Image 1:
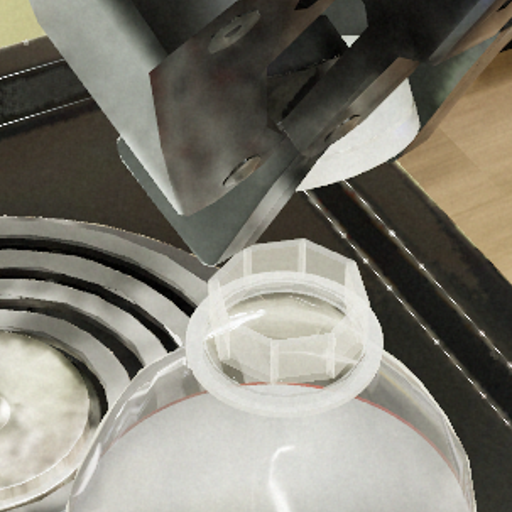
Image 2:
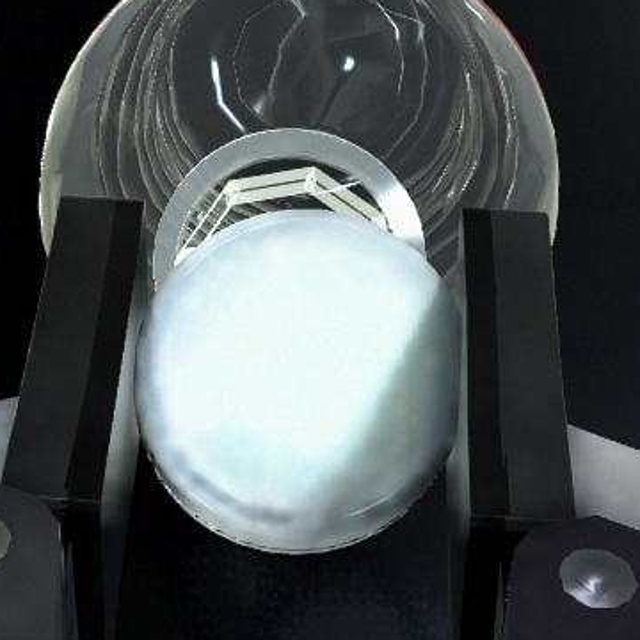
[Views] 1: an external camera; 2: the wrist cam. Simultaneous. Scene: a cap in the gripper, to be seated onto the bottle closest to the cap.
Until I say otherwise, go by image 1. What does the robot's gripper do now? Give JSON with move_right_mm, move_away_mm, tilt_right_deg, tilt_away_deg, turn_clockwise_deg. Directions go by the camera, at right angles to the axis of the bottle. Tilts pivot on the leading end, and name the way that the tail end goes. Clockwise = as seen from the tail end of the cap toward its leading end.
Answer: {"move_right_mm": -3.6, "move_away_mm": 0.3, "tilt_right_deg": 18, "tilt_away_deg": -20, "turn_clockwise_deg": 0}
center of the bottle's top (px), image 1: (289, 290)
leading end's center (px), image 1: (320, 150)
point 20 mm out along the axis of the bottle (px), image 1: (292, 184)
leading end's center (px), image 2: (298, 390)
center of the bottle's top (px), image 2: (287, 289)
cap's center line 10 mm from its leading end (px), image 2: (298, 369)
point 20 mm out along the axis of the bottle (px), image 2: (277, 339)
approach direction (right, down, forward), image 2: [0.07, -0.17, 0.98]
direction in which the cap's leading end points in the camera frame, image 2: [0.03, 0.28, 0.96]
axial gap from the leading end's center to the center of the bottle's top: 27 mm
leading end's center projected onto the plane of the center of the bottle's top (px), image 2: (309, 318)
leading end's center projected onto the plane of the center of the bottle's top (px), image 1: (314, 293)
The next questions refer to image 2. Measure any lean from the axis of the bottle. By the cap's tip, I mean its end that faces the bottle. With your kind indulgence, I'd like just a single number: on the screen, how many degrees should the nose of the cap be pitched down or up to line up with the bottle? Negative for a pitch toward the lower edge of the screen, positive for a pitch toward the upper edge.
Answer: +26.2°
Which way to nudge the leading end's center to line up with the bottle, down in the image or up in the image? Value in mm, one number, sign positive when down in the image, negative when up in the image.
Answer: -3
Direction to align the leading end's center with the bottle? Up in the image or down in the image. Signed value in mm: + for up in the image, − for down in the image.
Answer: 3
